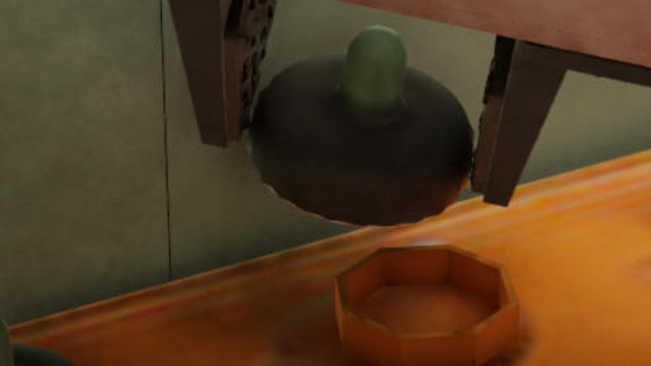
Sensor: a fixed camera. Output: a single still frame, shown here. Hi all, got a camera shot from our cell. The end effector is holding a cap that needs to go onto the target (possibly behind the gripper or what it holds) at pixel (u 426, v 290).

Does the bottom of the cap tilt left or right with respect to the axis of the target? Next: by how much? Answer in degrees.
8.4° left
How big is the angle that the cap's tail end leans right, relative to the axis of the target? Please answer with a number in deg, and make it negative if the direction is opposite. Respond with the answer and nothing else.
+8.4
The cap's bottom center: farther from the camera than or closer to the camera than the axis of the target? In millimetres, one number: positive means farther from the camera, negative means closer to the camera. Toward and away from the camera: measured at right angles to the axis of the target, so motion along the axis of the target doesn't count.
+7.4
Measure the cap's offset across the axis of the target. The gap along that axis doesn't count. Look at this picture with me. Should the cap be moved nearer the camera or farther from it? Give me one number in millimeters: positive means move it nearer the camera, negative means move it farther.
+7.4 mm
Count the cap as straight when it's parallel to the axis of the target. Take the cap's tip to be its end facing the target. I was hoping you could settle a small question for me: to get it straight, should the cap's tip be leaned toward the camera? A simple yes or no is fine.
Yes
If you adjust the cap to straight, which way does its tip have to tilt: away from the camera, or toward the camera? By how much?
Toward the camera, 6.0 degrees
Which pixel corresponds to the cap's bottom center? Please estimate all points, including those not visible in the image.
(357,163)
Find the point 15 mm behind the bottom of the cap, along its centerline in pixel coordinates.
(371,86)
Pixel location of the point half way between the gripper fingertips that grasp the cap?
(371,98)
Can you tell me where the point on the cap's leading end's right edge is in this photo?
(468,178)
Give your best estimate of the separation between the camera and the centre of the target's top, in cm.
47.7 cm
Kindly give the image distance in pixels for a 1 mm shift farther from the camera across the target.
3.2
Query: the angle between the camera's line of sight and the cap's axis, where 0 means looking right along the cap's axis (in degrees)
55.5
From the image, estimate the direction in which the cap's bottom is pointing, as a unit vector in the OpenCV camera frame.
[-0.18, 0.79, 0.58]
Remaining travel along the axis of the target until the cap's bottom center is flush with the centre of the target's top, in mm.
19.0 mm
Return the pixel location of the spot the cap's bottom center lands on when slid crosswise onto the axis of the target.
(427,187)
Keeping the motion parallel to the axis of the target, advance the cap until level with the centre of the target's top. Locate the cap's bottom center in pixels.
(357,266)
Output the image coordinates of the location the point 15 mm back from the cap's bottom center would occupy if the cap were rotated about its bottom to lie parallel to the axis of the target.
(357,80)
